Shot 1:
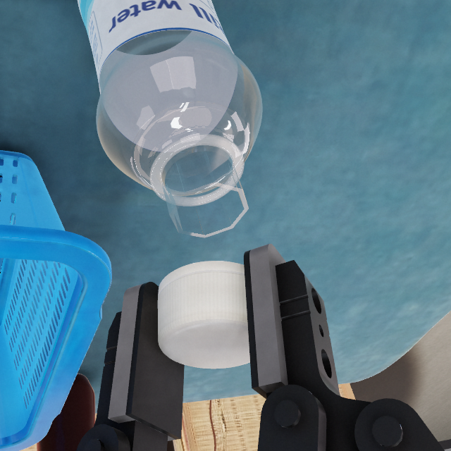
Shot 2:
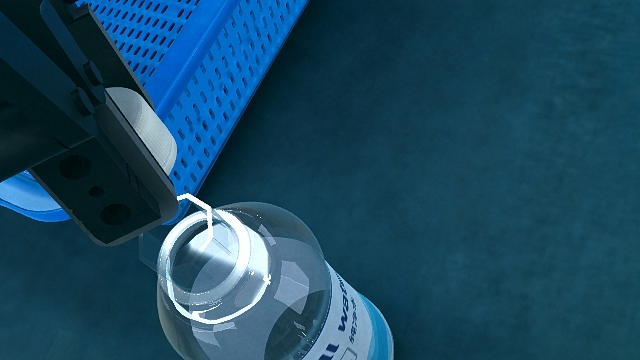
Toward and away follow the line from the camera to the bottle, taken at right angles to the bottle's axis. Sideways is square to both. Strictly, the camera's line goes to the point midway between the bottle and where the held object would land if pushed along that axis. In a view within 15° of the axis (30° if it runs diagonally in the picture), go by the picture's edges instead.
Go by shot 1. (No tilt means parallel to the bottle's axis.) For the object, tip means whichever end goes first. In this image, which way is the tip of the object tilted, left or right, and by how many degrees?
Right, 13 degrees
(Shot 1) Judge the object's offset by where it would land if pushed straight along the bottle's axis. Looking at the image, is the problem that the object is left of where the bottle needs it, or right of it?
It's left of it.
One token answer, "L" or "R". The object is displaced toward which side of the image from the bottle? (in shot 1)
L
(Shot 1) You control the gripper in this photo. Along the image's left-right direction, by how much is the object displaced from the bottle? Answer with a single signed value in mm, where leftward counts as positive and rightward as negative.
+5.3 mm
